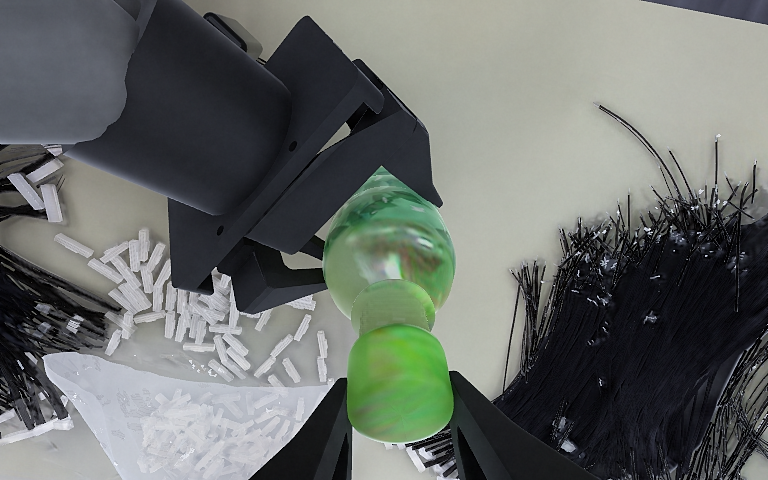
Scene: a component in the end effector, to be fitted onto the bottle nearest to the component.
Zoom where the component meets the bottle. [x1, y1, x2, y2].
[320, 260, 500, 440]
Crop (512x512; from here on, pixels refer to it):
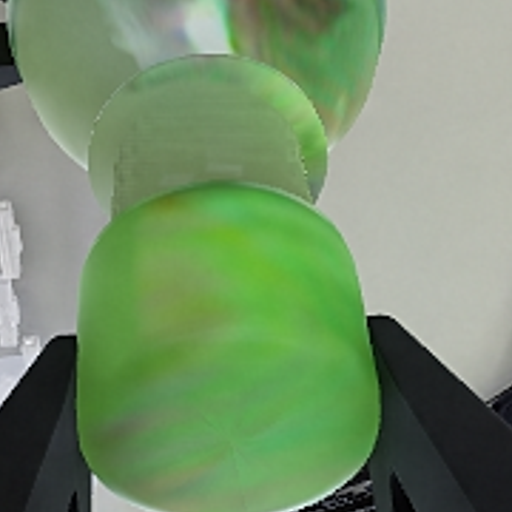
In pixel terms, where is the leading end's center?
(217, 280)
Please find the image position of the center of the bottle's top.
(214, 251)
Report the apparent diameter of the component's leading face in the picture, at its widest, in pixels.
274
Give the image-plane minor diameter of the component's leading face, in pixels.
190
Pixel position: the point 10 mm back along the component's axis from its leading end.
(223, 357)
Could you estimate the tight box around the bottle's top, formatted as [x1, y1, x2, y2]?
[109, 163, 320, 333]
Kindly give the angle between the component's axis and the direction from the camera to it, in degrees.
49
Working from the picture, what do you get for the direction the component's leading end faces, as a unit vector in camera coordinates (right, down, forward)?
[-0.04, -0.51, 0.86]
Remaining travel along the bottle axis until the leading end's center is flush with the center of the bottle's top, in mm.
5.6 mm
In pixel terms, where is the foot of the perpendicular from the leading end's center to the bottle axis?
(216, 285)
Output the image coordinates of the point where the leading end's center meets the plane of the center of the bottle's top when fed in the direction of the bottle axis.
(214, 246)
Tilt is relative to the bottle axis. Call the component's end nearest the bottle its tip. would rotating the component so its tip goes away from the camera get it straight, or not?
yes
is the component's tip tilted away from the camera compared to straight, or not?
no
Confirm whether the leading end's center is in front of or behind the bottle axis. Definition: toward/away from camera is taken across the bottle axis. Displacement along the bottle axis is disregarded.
In front
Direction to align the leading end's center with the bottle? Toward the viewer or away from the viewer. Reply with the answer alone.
Away
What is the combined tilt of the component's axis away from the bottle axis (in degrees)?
8
